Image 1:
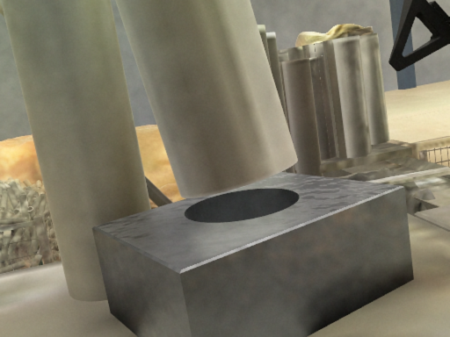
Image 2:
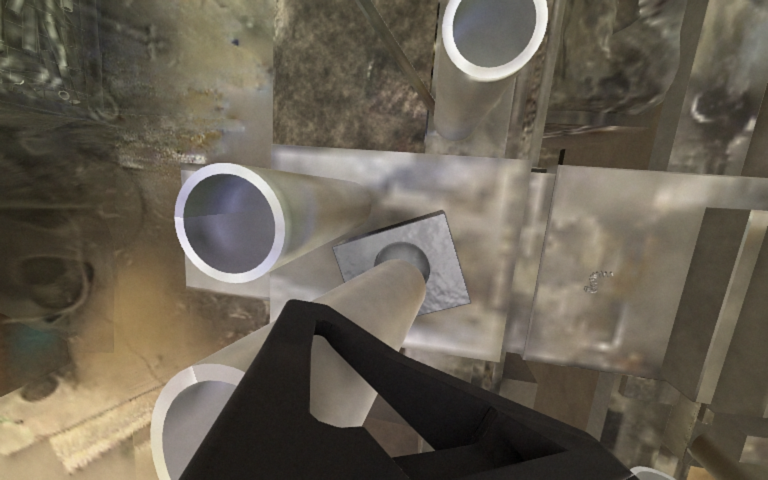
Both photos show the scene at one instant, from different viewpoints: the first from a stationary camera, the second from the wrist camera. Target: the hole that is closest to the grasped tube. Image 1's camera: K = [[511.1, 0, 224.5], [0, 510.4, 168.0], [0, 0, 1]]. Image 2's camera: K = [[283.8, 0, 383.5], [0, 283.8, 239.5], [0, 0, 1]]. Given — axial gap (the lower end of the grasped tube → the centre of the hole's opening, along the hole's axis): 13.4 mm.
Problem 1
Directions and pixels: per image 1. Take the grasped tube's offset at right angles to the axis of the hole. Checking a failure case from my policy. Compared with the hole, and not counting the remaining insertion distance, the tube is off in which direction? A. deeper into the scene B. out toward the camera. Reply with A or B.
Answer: B
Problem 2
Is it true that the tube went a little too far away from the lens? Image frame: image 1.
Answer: No
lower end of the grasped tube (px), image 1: [238, 177]
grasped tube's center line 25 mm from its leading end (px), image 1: [218, 113]
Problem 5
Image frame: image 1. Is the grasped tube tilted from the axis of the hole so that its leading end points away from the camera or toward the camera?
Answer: toward
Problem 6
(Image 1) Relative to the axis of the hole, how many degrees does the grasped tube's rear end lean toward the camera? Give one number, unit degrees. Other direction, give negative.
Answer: -3
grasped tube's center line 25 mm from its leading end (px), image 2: [388, 296]
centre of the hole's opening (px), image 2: [401, 269]
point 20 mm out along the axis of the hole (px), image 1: [233, 155]
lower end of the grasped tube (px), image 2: [396, 287]
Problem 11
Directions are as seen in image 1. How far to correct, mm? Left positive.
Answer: 1 mm
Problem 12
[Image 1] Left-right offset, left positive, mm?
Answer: -1 mm
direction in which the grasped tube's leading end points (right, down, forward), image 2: [0.27, -0.07, 0.96]
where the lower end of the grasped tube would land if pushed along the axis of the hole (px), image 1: [244, 211]
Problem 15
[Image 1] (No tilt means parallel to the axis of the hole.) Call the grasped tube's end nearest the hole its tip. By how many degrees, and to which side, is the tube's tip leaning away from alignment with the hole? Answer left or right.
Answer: 8 degrees, right
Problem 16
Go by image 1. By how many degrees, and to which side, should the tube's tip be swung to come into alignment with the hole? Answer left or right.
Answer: 8 degrees, left
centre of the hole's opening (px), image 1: [241, 203]
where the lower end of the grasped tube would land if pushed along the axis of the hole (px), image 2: [398, 282]
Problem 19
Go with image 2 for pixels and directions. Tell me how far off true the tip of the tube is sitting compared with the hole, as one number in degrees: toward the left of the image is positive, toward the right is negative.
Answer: -8°
